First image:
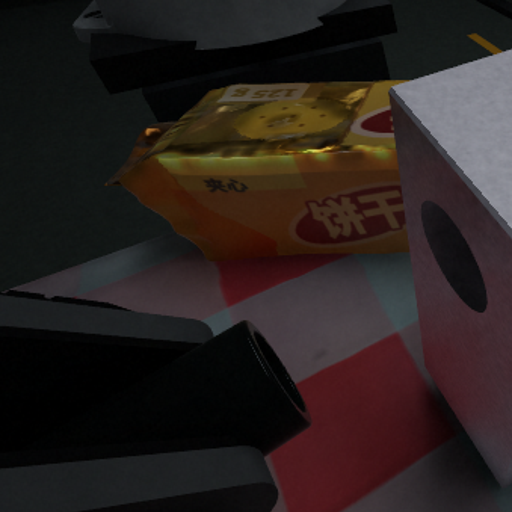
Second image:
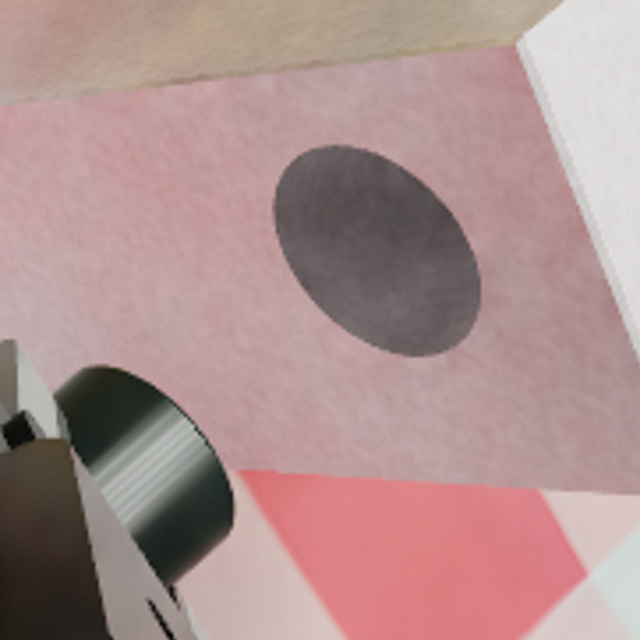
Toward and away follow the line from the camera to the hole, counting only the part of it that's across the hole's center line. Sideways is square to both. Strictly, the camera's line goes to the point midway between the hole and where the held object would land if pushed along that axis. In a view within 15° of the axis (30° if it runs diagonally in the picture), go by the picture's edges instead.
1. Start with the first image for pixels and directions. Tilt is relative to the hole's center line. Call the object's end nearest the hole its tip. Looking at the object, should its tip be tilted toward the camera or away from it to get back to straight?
away
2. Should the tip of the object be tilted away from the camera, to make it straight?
Yes
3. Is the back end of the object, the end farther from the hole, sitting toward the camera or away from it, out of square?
Away from it
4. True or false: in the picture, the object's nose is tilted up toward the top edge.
True
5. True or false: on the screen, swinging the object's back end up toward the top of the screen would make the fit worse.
False
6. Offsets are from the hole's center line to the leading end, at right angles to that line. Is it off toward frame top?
No
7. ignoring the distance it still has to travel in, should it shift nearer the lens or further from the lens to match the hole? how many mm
nearer the lens, 1.4 mm
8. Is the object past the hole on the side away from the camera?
Yes
